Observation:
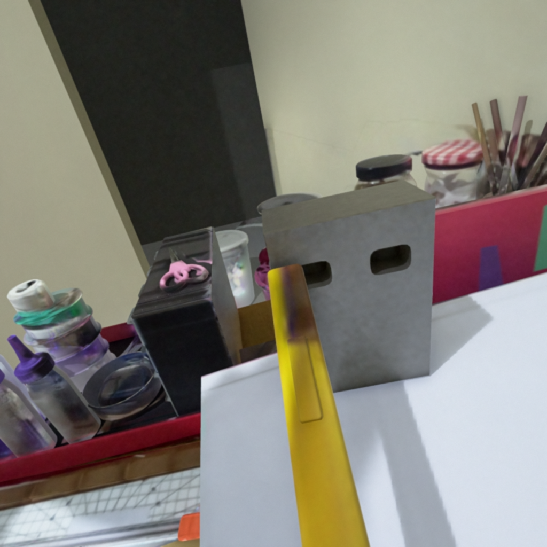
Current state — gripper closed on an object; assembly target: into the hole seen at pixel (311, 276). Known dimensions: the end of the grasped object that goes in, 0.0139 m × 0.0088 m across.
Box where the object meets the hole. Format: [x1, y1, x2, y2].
[220, 230, 400, 410]
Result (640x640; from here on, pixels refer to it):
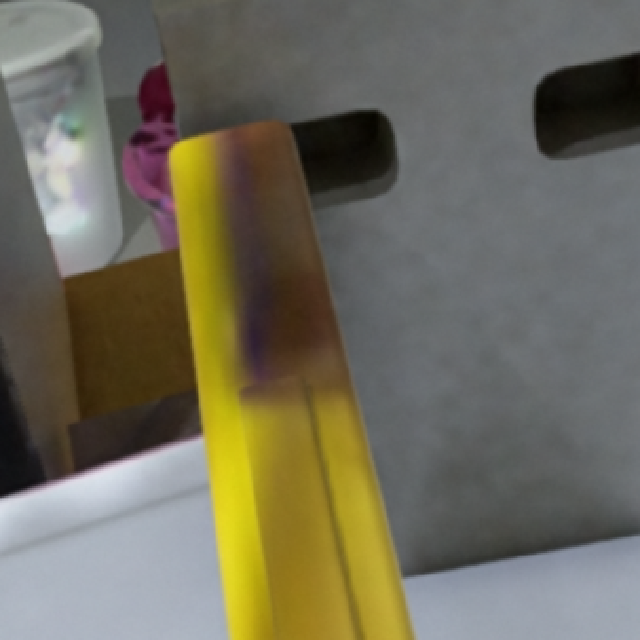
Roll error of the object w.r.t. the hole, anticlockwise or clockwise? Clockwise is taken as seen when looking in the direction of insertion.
anticlockwise
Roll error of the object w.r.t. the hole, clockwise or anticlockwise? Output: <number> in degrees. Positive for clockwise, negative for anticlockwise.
-3
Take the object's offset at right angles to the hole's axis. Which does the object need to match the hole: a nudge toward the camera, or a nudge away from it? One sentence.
It needs a nudge away from the camera.
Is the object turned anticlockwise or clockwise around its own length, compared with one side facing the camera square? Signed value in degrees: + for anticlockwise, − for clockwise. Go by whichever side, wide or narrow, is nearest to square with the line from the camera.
4
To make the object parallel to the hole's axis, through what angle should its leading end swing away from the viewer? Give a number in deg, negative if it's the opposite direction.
16
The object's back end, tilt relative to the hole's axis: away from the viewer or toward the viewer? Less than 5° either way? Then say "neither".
away
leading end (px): (231, 145)
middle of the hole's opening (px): (325, 163)
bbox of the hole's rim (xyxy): [245, 103, 402, 220]
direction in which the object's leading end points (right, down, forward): [-0.10, -0.69, 0.72]
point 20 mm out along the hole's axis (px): (355, 254)
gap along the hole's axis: 6.7 mm
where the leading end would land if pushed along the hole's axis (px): (226, 118)
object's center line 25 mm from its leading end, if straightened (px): (254, 270)
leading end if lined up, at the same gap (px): (334, 191)
